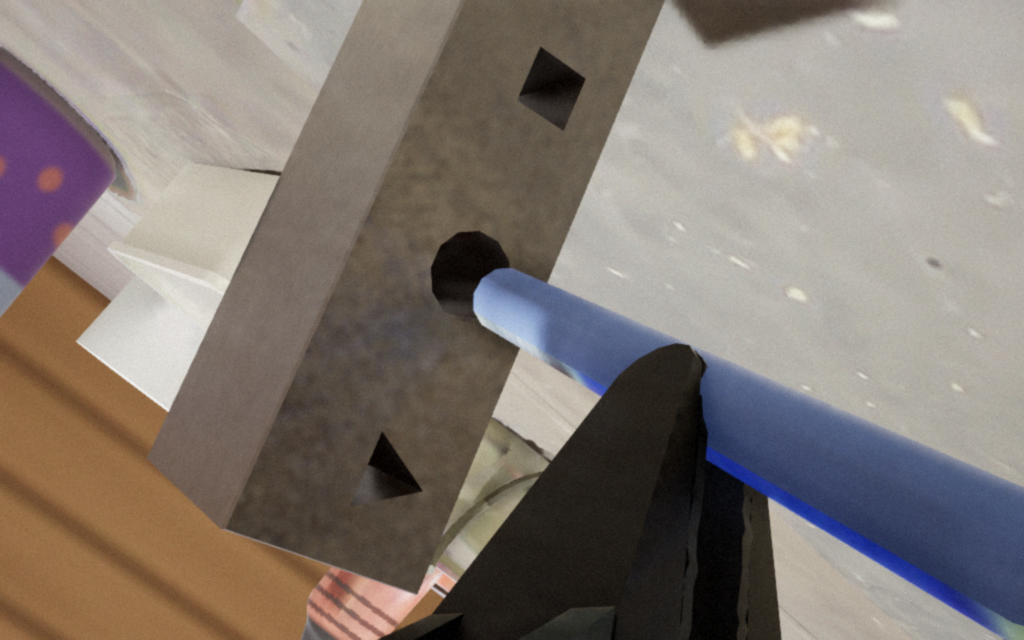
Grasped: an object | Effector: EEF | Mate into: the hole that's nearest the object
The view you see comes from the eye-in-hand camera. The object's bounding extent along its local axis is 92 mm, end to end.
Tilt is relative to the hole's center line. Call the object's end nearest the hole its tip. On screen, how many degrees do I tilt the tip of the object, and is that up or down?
9°, down
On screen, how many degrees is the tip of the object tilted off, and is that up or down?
9°, up
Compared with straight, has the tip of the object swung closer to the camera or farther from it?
farther
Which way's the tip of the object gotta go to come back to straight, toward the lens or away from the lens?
Toward
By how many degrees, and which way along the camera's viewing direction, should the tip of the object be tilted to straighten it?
6° toward the camera
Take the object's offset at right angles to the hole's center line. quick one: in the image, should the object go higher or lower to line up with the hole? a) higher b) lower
a
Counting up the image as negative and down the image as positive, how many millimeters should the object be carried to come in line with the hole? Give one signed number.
-2.8 mm
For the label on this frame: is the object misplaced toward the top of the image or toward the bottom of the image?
Bottom
